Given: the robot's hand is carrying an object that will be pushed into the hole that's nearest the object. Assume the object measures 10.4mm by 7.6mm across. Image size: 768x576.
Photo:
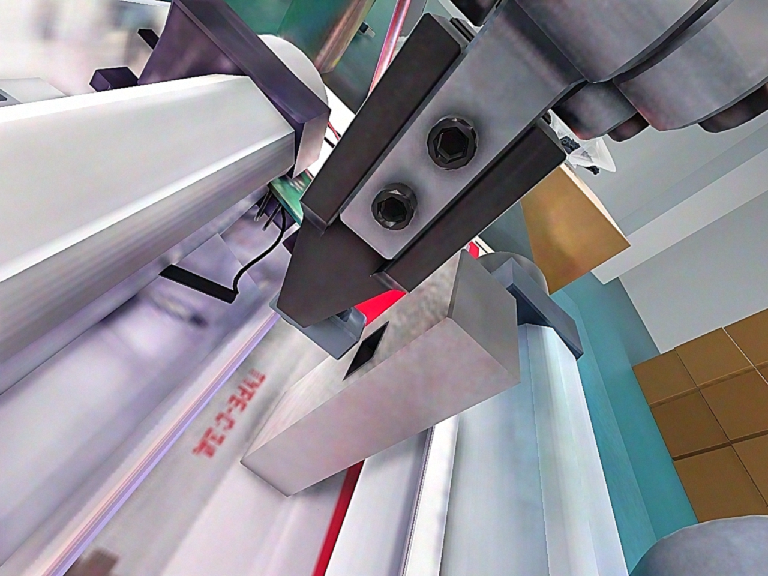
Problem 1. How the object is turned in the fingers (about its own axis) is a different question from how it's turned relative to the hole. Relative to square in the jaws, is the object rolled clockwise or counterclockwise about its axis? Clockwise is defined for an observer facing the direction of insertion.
counterclockwise
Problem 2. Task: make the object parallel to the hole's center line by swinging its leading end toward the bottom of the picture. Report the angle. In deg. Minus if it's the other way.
1.4
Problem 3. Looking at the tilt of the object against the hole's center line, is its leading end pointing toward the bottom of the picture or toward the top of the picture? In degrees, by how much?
up, 1.4 degrees
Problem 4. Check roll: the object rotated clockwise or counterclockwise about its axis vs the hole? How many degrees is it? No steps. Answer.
counterclockwise, 9.3 degrees
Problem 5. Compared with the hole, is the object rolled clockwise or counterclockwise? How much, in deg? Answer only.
counterclockwise, 9.3 degrees
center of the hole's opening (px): (366, 349)
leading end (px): (354, 338)
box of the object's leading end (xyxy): [338, 317, 368, 361]
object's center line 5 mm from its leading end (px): (337, 324)
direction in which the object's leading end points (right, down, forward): [0.74, 0.64, 0.19]
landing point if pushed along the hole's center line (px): (366, 349)
